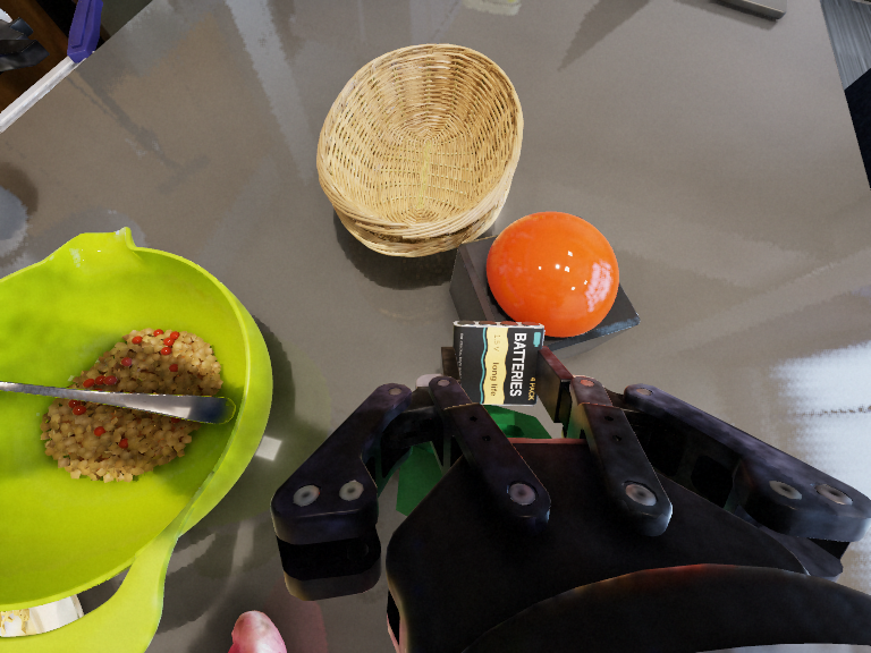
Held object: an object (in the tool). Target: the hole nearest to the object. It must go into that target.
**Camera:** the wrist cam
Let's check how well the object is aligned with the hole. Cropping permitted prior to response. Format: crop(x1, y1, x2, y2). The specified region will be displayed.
crop(430, 320, 610, 500)
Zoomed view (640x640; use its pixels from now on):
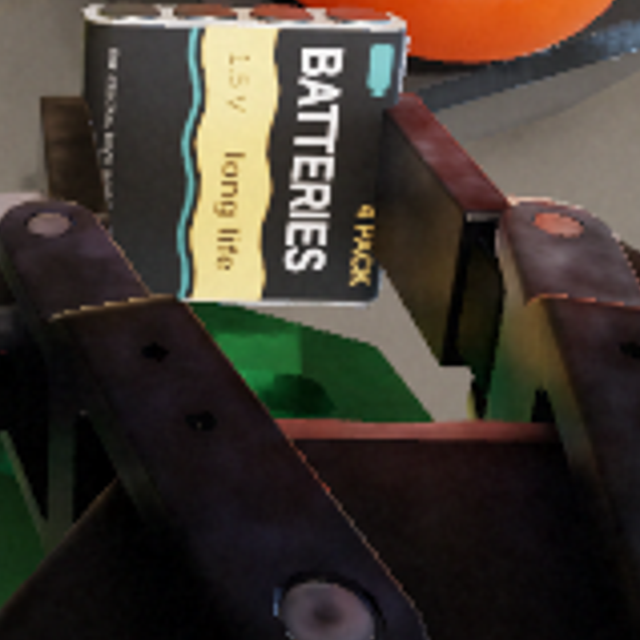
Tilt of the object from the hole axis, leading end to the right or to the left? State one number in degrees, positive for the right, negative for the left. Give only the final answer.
4
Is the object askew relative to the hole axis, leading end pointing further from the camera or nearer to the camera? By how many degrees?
7 deg further
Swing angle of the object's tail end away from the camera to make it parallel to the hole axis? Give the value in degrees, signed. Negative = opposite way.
7
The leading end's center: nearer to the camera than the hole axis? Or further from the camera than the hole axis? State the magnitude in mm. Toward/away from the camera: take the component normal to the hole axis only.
3 mm further
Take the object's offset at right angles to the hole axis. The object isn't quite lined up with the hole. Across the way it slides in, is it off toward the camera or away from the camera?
away
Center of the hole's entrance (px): [174, 381]
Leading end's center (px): [224, 290]
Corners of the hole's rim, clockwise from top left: [17, 347], [317, 376], [342, 417], [18, 385]
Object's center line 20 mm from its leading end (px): [233, 164]
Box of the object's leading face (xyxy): [72, 270, 385, 311]
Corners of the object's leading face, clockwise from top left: [72, 270], [362, 276], [385, 311], [76, 305]
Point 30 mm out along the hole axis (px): [199, 187]
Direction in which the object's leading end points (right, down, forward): [-0.02, 0.97, 0.23]
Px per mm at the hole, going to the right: 6.8
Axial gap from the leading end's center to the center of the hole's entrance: 14 mm
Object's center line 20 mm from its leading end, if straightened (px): [242, 161]
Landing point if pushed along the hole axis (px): [212, 378]
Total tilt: 8 deg
